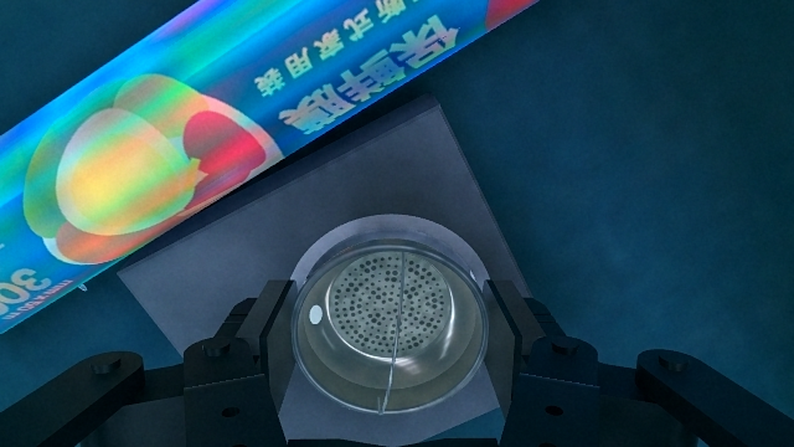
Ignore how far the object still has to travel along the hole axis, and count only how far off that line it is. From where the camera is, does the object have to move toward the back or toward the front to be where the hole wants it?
back
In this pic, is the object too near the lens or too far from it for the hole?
Too near
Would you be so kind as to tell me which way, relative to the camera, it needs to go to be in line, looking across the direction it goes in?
Away from the camera
